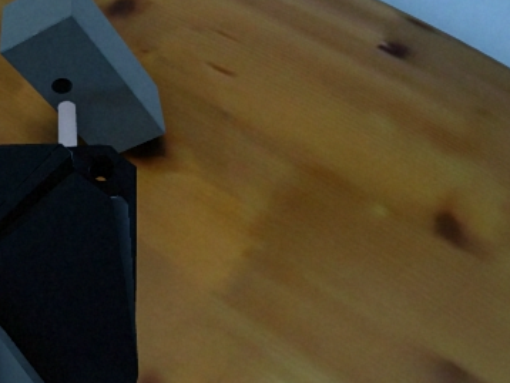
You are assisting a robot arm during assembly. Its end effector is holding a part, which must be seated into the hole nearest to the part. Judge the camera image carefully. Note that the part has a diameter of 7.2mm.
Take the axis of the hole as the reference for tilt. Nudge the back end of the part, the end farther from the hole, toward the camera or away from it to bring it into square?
Toward the camera

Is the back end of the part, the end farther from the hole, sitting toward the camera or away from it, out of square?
Away from it

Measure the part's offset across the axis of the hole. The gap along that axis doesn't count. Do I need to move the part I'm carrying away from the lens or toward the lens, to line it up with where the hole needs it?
I need to move it toward the lens.

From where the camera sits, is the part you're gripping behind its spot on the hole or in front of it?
Behind

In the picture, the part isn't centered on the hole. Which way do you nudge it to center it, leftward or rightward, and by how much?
Leftward, 1.7 mm

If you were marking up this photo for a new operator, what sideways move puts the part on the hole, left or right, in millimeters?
Left, 1.7 mm
